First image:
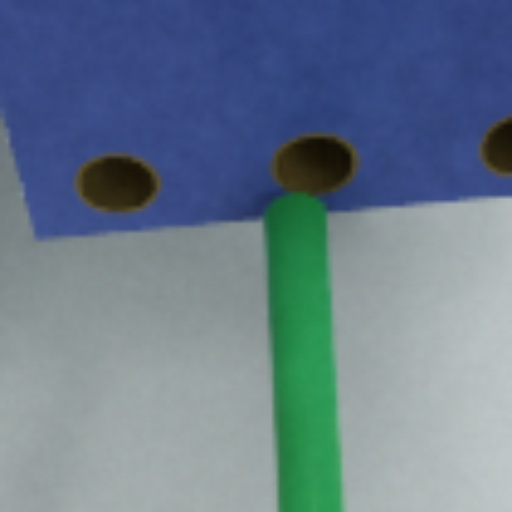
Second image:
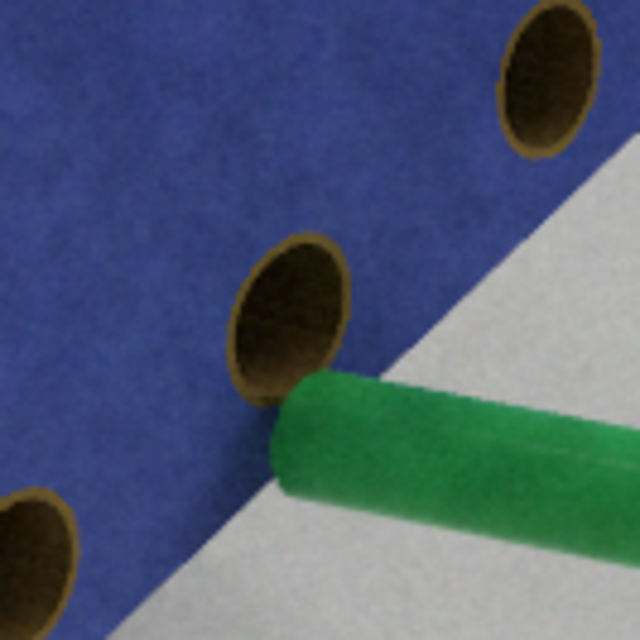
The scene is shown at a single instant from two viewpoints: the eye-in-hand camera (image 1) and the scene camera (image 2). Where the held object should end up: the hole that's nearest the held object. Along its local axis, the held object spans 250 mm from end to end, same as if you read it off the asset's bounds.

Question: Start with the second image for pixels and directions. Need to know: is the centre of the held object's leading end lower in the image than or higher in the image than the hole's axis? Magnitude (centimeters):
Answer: 0.63 cm lower

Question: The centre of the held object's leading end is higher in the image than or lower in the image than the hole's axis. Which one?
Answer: lower

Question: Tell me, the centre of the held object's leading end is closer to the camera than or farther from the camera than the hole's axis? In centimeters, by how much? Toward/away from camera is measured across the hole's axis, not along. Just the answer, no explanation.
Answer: 0.22 cm farther

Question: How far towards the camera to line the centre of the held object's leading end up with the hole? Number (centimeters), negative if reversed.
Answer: +0.22
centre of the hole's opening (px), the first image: (314, 165)
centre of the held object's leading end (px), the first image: (294, 216)
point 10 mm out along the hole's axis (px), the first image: (314, 226)
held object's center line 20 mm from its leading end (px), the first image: (299, 333)
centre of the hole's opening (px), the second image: (289, 320)
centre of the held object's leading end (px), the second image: (315, 435)
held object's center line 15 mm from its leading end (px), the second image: (517, 477)
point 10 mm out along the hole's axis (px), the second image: (421, 354)
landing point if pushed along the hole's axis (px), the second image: (283, 426)
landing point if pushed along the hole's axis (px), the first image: (294, 201)
